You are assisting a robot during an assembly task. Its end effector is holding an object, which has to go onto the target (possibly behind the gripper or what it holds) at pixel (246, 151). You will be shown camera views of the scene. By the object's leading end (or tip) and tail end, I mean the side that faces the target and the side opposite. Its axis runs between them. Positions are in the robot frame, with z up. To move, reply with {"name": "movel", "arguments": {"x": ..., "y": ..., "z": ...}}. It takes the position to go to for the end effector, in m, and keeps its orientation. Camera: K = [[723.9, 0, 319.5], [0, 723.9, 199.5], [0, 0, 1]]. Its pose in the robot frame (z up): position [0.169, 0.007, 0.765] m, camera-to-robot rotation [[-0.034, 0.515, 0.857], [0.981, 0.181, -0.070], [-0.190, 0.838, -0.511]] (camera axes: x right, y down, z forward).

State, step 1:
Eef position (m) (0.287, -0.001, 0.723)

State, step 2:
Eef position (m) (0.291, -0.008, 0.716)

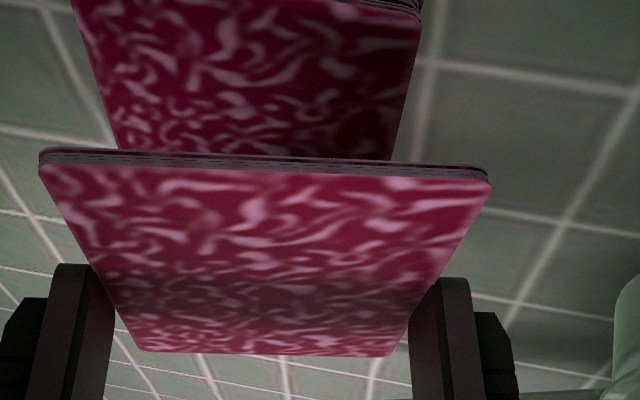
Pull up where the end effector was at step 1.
(0.287, -0.001, 0.723)
